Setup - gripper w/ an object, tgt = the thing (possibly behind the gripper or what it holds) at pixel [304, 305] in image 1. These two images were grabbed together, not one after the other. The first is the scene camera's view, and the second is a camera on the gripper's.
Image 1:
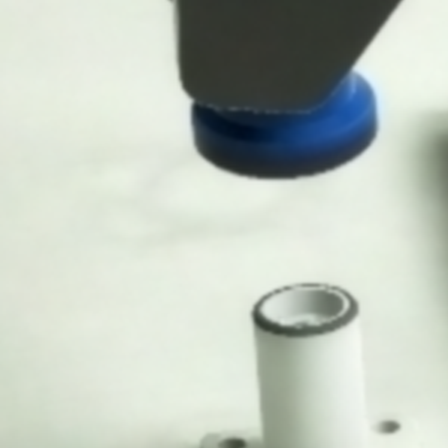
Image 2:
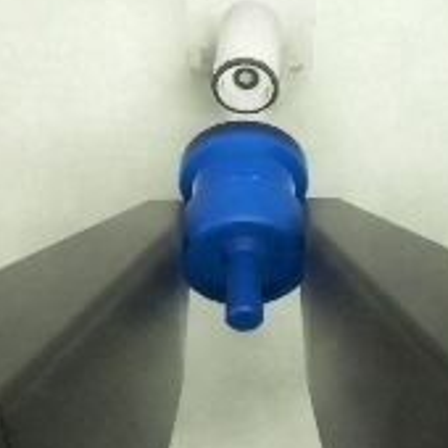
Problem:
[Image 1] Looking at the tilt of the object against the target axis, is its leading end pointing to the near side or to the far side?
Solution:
far side
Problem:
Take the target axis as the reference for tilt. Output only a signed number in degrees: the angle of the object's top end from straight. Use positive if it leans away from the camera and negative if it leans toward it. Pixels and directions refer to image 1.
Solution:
-3
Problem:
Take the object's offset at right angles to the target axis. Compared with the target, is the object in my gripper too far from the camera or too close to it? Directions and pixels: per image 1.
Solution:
It's too close to the camera.
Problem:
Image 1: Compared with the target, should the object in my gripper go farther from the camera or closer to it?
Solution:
It should go farther from the camera.
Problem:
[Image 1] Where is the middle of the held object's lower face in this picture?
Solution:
(286,137)
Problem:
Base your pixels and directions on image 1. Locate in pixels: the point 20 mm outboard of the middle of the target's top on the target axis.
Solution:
(287,74)
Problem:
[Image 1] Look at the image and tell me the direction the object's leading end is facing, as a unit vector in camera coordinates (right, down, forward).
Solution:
[0.03, 0.86, 0.51]
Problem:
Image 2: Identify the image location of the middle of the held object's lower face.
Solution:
(243,168)
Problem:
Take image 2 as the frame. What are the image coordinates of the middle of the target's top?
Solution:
(245,88)
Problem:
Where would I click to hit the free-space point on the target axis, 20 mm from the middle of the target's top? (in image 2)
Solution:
(235,194)
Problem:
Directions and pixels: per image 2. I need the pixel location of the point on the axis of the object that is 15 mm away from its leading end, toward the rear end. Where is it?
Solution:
(244,265)
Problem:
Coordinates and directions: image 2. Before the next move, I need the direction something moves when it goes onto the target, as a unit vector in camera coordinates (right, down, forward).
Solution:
[0.03, -0.67, 0.74]
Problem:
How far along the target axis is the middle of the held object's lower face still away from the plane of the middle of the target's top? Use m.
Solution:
0.015 m
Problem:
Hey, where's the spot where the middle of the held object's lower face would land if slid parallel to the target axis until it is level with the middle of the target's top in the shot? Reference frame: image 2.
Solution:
(250,91)
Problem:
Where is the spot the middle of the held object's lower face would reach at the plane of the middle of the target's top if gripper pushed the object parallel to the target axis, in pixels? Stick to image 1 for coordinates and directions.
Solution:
(299,310)
